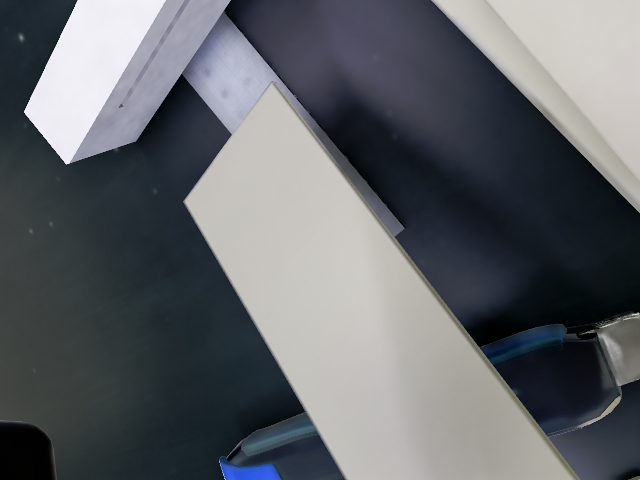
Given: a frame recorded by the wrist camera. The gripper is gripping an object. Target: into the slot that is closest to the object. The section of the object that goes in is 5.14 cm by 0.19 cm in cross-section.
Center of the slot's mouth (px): (154, 53)
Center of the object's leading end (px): (227, 144)
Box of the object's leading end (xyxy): [182, 80, 276, 201]
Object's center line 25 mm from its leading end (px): (264, 199)
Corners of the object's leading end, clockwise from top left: (271, 80), (276, 82), (187, 201), (182, 201)
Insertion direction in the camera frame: [-0.64, -0.77, 0.05]
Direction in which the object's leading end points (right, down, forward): [-0.51, -0.73, 0.46]
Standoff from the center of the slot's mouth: 36.3 mm
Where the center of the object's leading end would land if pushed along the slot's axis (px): (155, 58)
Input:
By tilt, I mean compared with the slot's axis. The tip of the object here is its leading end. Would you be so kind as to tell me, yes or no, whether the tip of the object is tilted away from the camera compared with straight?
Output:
Yes
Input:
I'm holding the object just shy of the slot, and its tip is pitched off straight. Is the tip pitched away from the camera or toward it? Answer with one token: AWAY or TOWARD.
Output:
AWAY
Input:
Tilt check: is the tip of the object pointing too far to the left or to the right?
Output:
right
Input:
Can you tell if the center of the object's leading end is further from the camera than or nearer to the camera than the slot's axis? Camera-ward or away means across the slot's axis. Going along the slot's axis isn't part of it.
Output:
Further
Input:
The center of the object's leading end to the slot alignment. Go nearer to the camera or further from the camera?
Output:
Nearer
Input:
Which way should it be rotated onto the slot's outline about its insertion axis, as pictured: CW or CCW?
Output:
CCW
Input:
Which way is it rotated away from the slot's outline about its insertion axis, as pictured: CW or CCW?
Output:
CW
